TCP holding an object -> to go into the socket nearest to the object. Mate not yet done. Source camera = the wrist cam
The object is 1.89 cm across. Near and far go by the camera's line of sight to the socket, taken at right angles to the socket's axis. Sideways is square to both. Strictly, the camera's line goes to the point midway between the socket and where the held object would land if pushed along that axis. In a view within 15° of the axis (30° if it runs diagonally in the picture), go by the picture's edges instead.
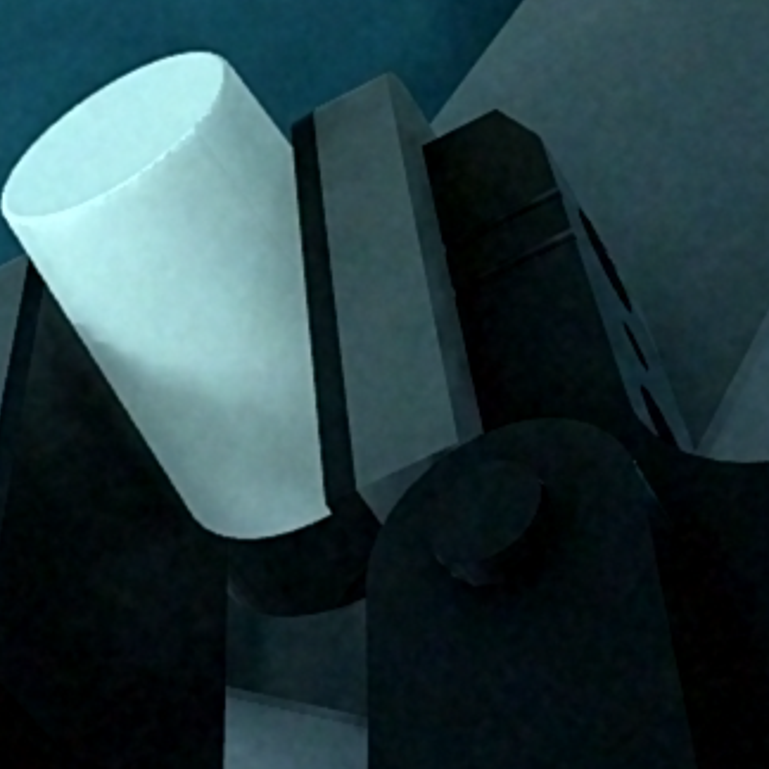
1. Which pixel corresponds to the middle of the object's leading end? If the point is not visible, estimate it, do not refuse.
[316, 426]

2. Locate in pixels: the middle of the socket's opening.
[355, 483]

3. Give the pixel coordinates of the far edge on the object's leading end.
[274, 365]

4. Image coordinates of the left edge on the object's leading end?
[193, 515]

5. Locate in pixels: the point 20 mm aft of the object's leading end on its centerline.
[151, 188]

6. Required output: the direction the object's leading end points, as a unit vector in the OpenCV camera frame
[0.49, 0.79, 0.35]

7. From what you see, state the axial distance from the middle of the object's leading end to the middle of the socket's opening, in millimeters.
9.1 mm

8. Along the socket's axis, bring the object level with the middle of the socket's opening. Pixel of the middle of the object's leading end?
[383, 525]

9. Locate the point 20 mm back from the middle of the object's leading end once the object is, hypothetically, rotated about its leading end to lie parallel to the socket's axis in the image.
[153, 188]

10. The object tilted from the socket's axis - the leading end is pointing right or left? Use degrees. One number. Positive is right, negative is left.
0

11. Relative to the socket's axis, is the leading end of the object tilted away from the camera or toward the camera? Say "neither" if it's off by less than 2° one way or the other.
neither

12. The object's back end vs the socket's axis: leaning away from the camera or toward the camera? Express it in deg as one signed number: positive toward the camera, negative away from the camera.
0

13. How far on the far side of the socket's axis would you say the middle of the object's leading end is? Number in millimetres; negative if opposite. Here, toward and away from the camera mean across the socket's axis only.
-5.7

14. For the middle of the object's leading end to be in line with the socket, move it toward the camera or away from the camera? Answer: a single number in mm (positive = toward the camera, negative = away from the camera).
-5.7
